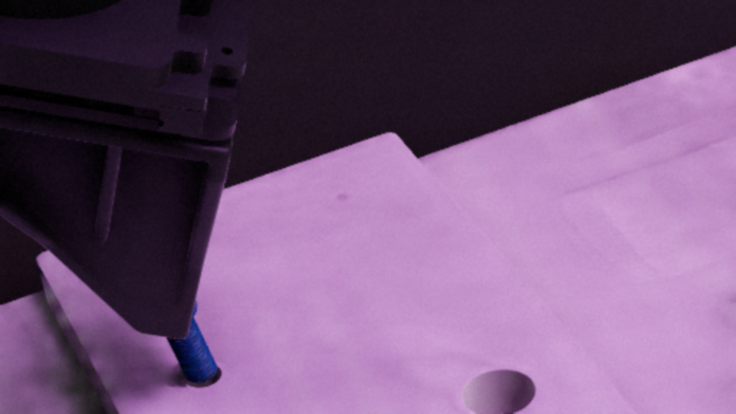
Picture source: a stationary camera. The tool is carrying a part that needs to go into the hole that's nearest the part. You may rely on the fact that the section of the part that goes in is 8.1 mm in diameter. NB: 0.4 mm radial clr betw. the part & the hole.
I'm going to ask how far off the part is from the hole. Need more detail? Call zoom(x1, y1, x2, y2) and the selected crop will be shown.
zoom(140, 260, 290, 410)
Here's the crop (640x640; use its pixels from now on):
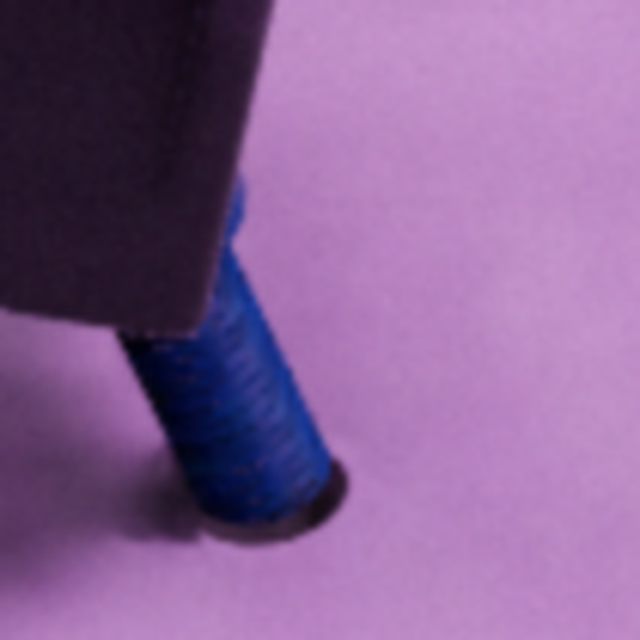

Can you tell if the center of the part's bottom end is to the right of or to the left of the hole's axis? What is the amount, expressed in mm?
left, 0.2 mm

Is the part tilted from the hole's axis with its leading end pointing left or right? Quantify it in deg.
right, 9.7 degrees

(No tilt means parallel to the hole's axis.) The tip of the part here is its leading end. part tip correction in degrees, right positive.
-9.7

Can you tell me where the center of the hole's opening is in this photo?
x=270, y=493

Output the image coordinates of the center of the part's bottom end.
x=264, y=480

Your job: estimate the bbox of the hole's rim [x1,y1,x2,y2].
[194, 444, 346, 543]

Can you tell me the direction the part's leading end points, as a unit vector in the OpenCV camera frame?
[0.29, 0.74, 0.61]

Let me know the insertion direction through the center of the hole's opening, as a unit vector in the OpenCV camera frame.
[0.14, 0.82, 0.56]

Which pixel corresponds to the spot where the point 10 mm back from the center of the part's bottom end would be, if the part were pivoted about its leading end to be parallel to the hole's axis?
x=232, y=343

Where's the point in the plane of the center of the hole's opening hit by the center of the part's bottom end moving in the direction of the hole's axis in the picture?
x=267, y=492
